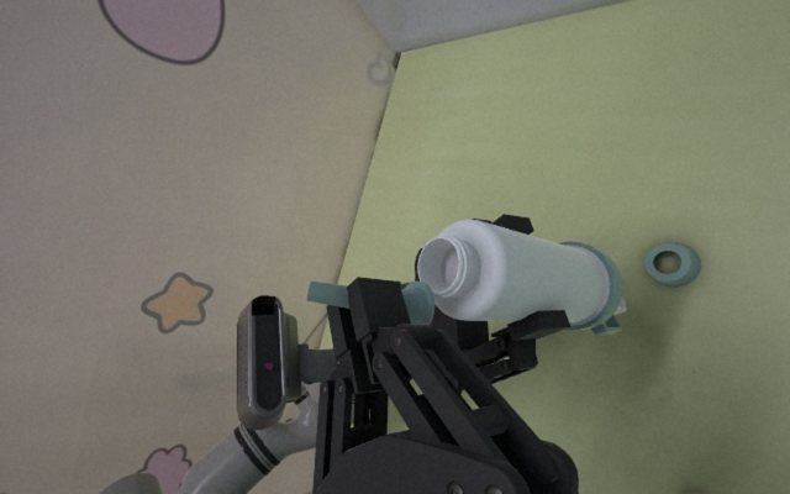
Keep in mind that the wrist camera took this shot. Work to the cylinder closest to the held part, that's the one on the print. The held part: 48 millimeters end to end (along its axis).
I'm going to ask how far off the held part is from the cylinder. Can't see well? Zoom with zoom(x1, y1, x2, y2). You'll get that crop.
zoom(260, 230, 510, 480)
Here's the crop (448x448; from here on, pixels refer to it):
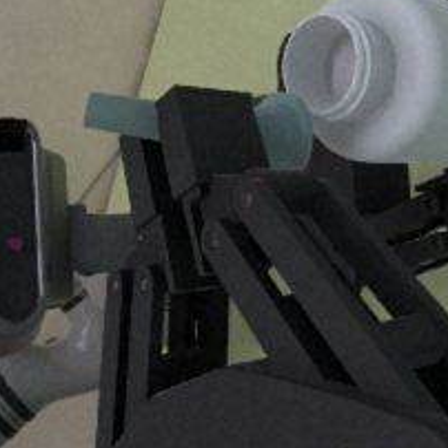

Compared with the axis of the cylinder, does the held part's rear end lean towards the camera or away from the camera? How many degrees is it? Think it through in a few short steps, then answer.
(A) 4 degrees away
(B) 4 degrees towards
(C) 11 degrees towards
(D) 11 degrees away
If it were straight, the held part would be seen about 46° from end-on
It's seen about 50° from end-on
Its rear end leans 50 - 46 = 4° away from the camera, so its leading end points towards the camera
Answer: A

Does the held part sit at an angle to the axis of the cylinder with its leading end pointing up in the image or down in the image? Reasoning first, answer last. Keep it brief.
Leading end at (279, 140)
30 mm back along its center line: (164, 121)
If it were straight, that would be at (167, 133)
The difference has a component of 10.8 px up in the image
At about 5.14 px/mm, that's 10.8 / 5.14 = 2.1 mm
Its rear end leans asin(2.1 / 30) = 4° that way, so its leading end points down in the image
Answer: Down

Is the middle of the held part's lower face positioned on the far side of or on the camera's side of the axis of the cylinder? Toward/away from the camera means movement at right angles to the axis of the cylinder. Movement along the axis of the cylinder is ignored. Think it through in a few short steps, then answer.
Leading end at (279, 140), cylinder at (317, 62)
Gap along the axis ≈ 1.6 mm
Pushed straight on, it lands at (284, 140)
Its miss has a component of 24.8 px away from the camera
Scale that way ≈ 3.23 px/mm
Offset = 24.8 / 3.23 = 7.7 mm
Answer: Far side
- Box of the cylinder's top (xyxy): [280, 9, 360, 117]
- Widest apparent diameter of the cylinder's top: 108 px
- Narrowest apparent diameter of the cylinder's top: 79 px
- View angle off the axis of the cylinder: 44 degrees
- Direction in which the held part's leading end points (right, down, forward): [0.79, 0.22, 0.58]
